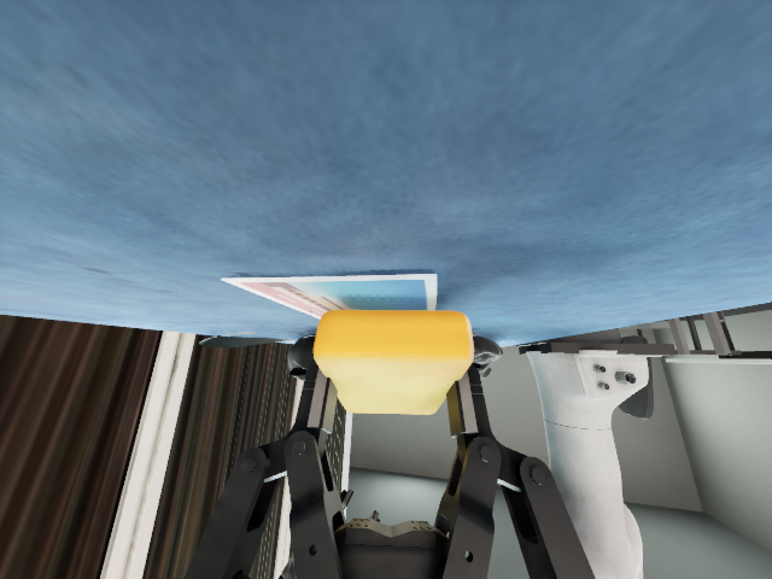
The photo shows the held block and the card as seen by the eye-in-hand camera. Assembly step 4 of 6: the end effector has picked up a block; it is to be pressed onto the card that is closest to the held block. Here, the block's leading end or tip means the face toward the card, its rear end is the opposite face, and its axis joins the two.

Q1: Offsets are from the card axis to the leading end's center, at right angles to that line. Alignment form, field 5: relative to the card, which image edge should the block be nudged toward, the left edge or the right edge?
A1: Left edge

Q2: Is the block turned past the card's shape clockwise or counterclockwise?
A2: clockwise

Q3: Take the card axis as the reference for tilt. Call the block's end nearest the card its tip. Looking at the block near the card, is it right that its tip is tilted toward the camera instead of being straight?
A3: No

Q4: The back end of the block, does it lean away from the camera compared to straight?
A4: No
